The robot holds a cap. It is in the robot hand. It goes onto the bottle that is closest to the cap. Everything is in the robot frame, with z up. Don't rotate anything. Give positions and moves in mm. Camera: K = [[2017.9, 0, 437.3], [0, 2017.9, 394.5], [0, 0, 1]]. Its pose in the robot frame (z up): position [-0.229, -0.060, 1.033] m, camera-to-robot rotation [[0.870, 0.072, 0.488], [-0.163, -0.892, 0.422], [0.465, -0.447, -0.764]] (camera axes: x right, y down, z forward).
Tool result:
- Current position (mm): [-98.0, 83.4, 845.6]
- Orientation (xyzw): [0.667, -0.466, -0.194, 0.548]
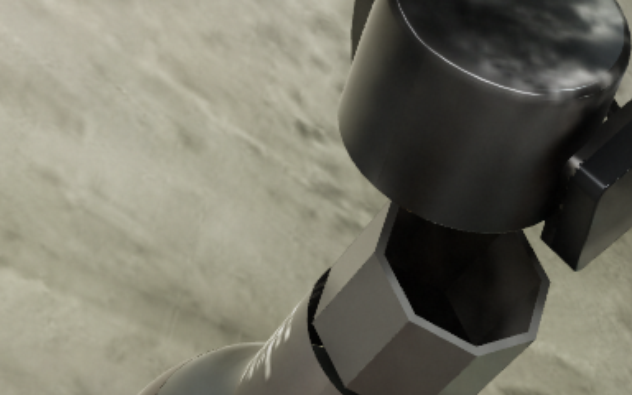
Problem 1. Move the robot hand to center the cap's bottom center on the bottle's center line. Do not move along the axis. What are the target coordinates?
[-87.6, 76.4, 845.6]
